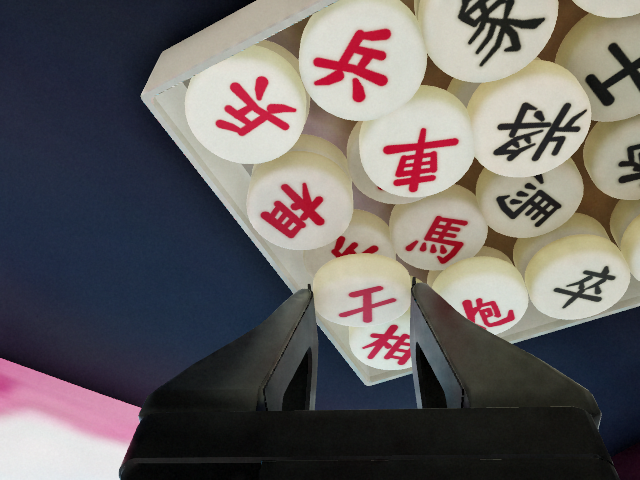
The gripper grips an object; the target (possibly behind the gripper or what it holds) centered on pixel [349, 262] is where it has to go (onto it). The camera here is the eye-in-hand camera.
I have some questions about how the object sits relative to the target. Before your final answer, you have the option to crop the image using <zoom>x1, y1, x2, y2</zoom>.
<zoom>260, 170, 440, 350</zoom>
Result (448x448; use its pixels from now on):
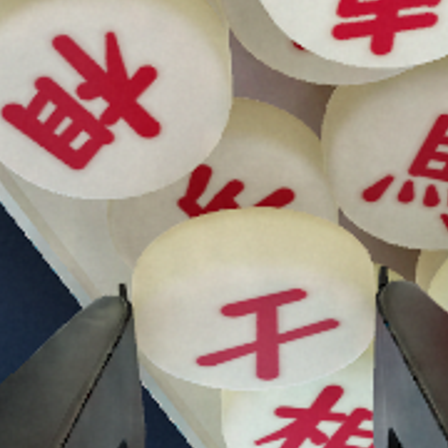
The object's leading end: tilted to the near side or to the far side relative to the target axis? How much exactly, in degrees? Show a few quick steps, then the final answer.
Leading end at [252, 267]
10 mm back along its center line: [255, 346]
If it were straight, that would be at [255, 333]
The difference has a component of 15.2 px to the far side
At about 6.45 px/mm, that's 15.2 / 6.45 = 2.4 mm
Its rear end leans asin(2.4 / 10) = 14° that way, so its leading end points to the near side
=> Near side, 14 deg
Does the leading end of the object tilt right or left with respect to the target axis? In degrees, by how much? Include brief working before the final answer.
Leading end at [252, 267]
10 mm back along its center line: [255, 346]
If it were straight, that would be at [255, 333]
The difference has a component of 0.1 px right
At about 9.43 px/mm, that's 0.1 / 9.43 = 0.0 mm
Its rear end leans asin(0.0 / 10) = 0° that way
=> 0 deg
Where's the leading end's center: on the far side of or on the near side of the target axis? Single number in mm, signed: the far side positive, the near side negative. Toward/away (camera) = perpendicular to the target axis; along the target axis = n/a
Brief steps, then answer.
Leading end at [252, 267], target at [222, 229]
Gap along the axis ≈ 6.4 mm
Pushed straight on, it lands at [250, 227]
Its miss has a component of 1.3 px to the near side
Scale that way ≈ 6.44 px/mm
Offset = 1.3 / 6.44 = 0.2 mm
=> -0.2
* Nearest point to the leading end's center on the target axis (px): [223, 269]
